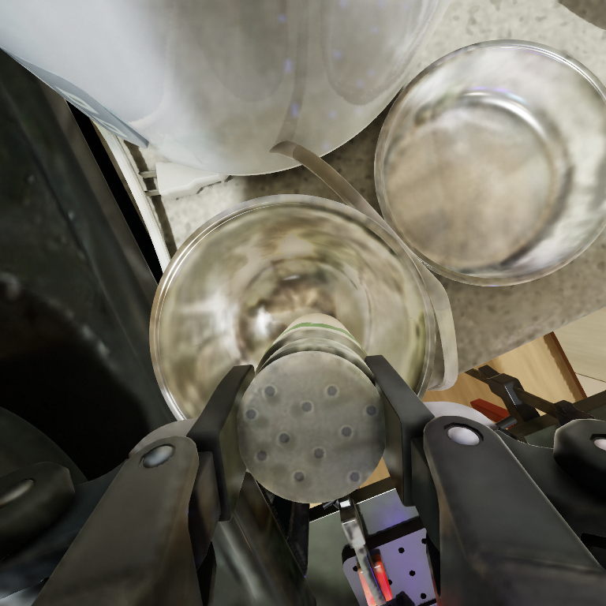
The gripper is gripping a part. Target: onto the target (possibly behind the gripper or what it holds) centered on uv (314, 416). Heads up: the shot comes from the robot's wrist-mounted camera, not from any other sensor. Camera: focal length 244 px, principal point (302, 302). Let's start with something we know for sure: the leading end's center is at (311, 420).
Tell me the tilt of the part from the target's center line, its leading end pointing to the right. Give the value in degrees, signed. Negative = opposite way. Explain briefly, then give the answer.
Leading end at (311, 420)
10 mm back along its center line: (312, 442)
If it were straight, that would be at (310, 442)
The difference has a component of 2.4 px to the right
At about 4.31 px/mm, that's 2.4 / 4.31 = 0.6 mm
Its back end leans asin(0.6 / 10) = 3° that way, so its leading end points to the left
Answer: -3
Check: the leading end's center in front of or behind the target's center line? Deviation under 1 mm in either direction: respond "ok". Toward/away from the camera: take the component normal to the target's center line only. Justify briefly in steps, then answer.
Leading end at (311, 420), target at (314, 416)
Gap along the axis ≈ 2.7 mm
Pushed straight on, it lands at (311, 415)
Its miss has a component of 0.3 px toward the viewer
Scale that way ≈ 3.46 px/mm
Offset = 0.3 / 3.46 = 0.1 mm
Answer: ok
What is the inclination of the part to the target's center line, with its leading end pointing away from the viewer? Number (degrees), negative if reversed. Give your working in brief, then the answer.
If it were straight, the part would be seen about 28° from end-on
It's seen about 27° from end-on
Its back end leans 28 - 27 = 1° toward the viewer, so its leading end points away from the viewer
Answer: 1
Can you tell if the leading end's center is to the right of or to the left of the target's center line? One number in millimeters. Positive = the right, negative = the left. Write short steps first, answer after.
Leading end at (311, 420), target at (314, 416)
Gap along the axis ≈ 2.7 mm
Pushed straight on, it lands at (311, 415)
Its miss has a component of 3.1 px to the left
Scale that way ≈ 3.52 px/mm
Offset = 3.1 / 3.52 = 0.9 mm
Answer: -0.9
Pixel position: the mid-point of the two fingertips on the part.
(309, 387)
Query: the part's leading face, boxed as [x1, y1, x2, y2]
[240, 350, 382, 490]
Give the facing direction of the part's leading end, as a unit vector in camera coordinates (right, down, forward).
[0.00, -0.03, 1.00]
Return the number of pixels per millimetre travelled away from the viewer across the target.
3.5
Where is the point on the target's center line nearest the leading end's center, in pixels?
(314, 421)
